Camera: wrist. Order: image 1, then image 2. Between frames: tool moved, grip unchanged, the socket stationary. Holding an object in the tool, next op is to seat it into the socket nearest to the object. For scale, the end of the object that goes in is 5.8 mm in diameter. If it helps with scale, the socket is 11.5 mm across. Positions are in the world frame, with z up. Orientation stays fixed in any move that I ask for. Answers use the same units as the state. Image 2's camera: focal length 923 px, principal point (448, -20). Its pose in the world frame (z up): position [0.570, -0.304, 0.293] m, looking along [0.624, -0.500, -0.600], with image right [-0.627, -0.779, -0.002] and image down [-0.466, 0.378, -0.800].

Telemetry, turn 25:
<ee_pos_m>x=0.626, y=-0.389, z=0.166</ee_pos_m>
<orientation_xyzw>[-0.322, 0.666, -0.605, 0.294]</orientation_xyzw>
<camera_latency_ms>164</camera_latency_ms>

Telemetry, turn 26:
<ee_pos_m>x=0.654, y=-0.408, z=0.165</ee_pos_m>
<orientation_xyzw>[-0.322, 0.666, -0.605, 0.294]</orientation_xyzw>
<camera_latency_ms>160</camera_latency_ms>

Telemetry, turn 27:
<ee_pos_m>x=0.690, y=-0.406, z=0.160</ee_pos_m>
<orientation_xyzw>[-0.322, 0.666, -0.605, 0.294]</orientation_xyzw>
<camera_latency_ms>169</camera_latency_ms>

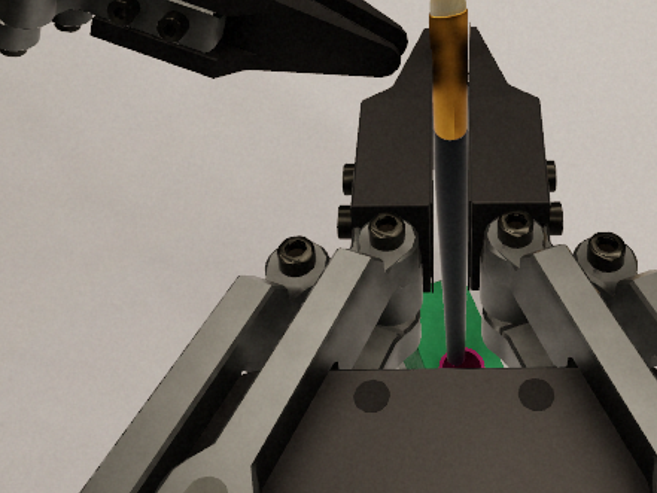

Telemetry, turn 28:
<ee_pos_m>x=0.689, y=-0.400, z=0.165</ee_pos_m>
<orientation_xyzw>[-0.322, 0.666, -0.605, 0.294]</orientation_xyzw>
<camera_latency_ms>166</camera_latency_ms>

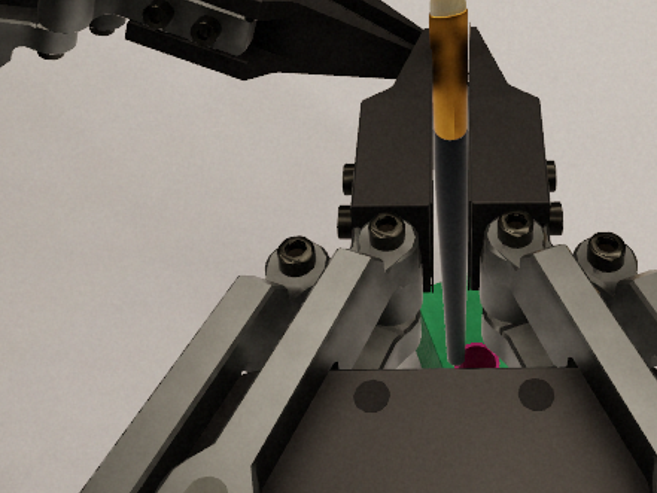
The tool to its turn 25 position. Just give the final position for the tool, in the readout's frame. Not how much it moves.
x=0.626, y=-0.389, z=0.166

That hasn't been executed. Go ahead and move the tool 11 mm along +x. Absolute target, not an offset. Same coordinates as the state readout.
x=0.700, y=-0.400, z=0.165
